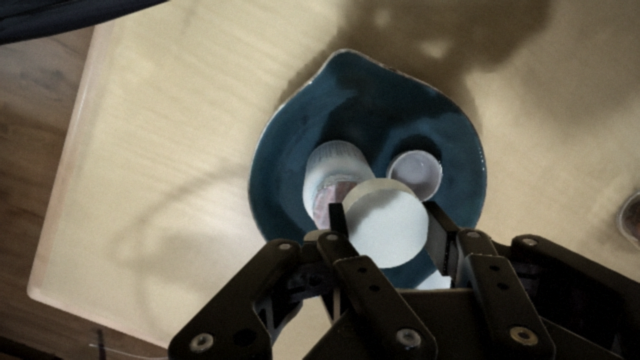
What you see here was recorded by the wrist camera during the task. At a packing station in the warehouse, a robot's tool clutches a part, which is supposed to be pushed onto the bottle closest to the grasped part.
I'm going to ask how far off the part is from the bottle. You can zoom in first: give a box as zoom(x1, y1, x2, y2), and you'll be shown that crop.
zoom(270, 110, 510, 350)
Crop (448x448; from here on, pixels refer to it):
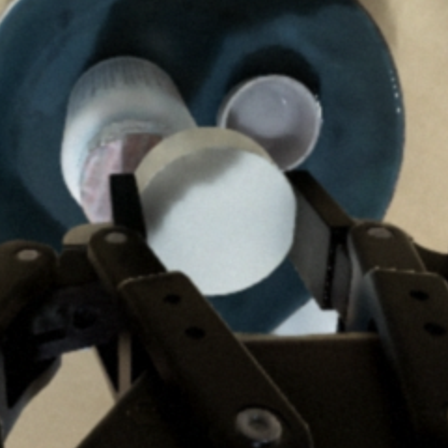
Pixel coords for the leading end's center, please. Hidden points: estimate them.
[204, 198]
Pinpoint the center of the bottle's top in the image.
[138, 189]
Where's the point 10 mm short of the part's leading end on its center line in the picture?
[211, 213]
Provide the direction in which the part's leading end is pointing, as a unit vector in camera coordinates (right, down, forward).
[0.00, -0.30, 0.95]
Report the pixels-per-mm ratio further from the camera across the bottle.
2.9
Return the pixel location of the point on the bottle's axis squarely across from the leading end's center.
[141, 206]
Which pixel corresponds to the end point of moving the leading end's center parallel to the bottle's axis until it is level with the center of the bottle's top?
[197, 182]
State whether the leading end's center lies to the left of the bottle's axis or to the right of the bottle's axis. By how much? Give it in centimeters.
1.82 cm right
